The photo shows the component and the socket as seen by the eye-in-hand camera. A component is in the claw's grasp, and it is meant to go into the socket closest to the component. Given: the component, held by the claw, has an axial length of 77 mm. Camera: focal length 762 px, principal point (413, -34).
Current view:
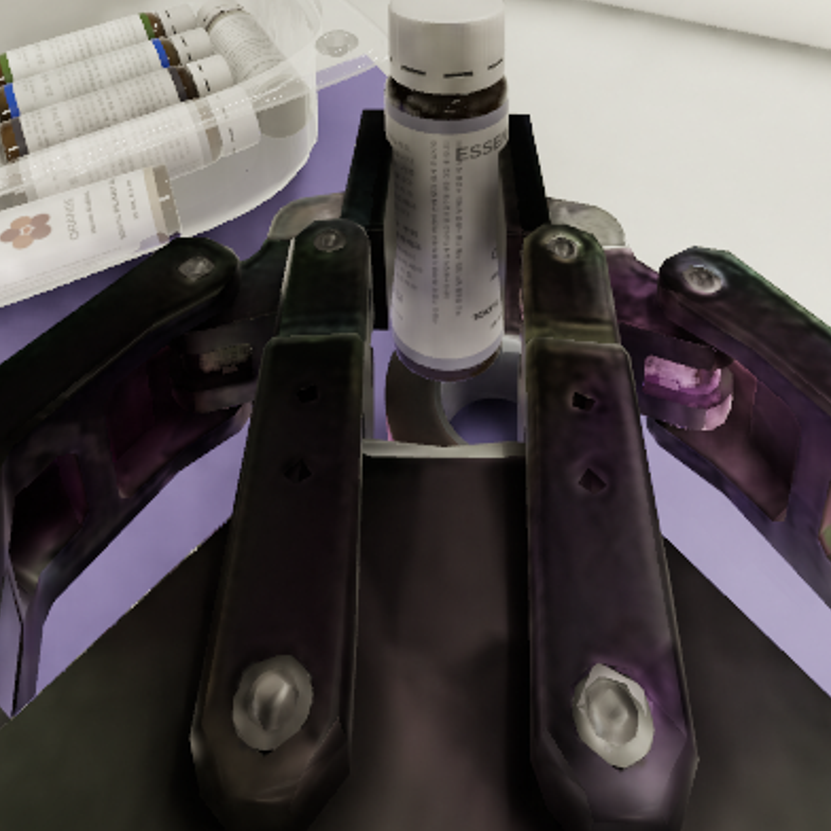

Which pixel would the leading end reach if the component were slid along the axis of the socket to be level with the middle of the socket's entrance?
(448, 386)
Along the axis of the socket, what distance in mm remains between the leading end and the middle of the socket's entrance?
15.8 mm
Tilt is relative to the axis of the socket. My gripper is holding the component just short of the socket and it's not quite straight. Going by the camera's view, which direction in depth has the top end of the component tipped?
Away from the camera
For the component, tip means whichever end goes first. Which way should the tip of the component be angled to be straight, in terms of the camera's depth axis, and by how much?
Away from the camera, 11°
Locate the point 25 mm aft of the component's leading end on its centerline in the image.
(447, 241)
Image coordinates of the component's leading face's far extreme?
(449, 301)
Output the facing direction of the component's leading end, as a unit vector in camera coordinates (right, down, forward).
[0.02, 0.95, 0.30]
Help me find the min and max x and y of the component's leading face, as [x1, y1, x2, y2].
[392, 301, 502, 385]
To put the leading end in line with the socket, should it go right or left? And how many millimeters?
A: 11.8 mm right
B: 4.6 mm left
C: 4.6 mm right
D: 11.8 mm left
A
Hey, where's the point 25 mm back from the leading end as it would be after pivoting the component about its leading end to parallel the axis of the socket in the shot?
(445, 258)
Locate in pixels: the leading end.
(447, 340)
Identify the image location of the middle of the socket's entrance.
(501, 390)
